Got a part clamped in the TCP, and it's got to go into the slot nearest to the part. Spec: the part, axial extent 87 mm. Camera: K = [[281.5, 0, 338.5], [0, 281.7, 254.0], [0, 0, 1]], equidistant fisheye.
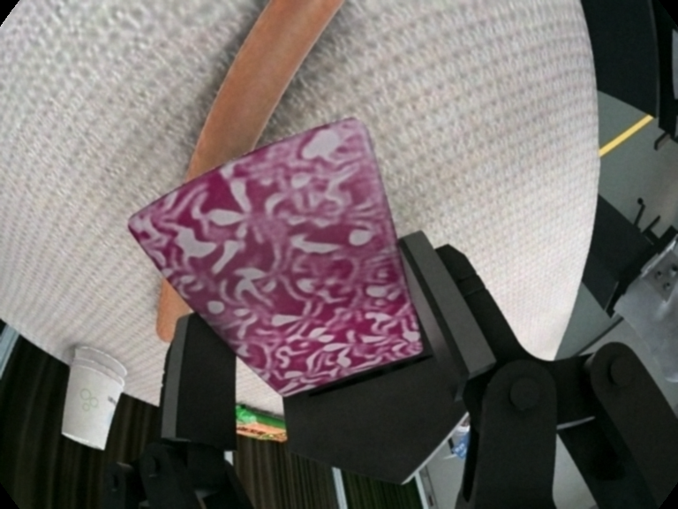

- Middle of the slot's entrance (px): [369, 376]
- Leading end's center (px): [352, 376]
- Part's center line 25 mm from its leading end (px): [328, 344]
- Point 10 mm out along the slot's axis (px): [364, 368]
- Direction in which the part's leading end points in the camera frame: [0.34, 0.73, 0.59]
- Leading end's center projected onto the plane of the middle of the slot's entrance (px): [363, 389]
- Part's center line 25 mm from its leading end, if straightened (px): [330, 350]

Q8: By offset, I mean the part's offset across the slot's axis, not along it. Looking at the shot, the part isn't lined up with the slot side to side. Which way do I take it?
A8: Right

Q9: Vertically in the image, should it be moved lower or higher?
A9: Higher

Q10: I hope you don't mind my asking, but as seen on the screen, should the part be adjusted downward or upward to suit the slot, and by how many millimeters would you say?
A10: Upward, 5.9 mm

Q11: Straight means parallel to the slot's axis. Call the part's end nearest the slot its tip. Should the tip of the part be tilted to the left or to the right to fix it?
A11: The tip should be tilted to the left.

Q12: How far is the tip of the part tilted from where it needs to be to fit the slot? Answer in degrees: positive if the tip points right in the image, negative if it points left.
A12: +2°

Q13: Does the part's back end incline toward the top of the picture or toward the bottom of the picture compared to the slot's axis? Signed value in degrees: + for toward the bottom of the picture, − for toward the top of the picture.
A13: -5

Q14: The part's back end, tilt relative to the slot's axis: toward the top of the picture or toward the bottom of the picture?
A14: Up
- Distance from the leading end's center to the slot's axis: 6.6 mm
